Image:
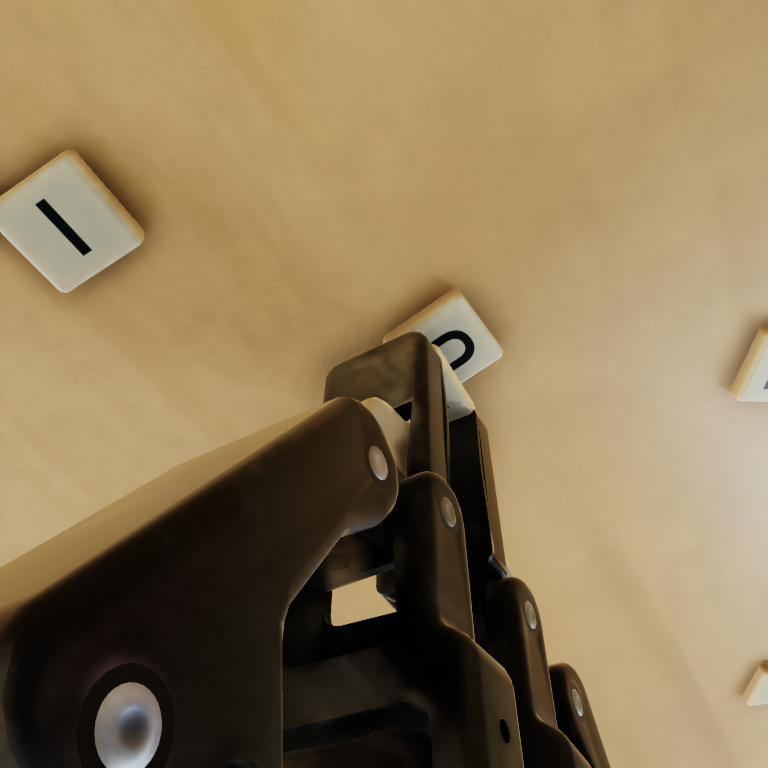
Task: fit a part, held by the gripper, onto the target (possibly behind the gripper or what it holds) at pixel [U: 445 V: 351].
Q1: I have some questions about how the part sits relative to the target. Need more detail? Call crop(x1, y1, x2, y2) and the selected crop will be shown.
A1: crop(260, 170, 610, 520)
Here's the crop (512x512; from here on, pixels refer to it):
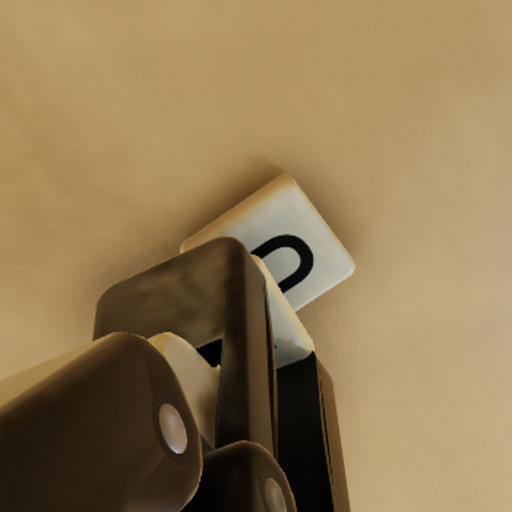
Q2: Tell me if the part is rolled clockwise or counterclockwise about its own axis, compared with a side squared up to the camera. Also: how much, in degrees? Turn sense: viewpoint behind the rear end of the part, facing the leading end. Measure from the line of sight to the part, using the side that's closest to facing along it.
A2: 30° counterclockwise
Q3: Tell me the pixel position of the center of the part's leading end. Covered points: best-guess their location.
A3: (225, 320)
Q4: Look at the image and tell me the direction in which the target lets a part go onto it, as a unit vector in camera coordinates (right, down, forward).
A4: [-0.15, -0.56, 0.82]
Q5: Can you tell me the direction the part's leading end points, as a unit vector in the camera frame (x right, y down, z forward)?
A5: [0.06, -0.67, 0.74]
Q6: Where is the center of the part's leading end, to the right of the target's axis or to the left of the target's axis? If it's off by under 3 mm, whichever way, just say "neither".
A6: Left
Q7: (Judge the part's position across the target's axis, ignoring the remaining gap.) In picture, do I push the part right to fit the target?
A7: Yes
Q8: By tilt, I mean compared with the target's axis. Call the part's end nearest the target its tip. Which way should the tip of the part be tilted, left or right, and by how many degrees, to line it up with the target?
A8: Left, 14 degrees
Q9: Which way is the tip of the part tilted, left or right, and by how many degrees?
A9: Right, 14 degrees
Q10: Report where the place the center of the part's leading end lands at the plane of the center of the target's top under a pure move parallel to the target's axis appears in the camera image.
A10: (216, 292)
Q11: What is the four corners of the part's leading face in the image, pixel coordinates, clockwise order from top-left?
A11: (130, 296), (256, 247), (317, 344), (197, 385)
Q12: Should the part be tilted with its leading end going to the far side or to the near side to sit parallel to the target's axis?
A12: Far side
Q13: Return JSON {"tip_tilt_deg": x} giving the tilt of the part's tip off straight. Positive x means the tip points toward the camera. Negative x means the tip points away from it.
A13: {"tip_tilt_deg": 3}
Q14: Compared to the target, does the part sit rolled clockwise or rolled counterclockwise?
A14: Clockwise
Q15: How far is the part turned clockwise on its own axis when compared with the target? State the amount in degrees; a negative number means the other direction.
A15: 6
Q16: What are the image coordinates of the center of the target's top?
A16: (271, 266)
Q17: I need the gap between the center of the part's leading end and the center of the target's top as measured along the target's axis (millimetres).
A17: 7
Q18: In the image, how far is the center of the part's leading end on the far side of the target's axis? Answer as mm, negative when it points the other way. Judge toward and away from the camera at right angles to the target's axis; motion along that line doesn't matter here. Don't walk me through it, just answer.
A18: 1
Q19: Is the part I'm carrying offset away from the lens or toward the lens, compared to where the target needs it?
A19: It's offset away from the lens.
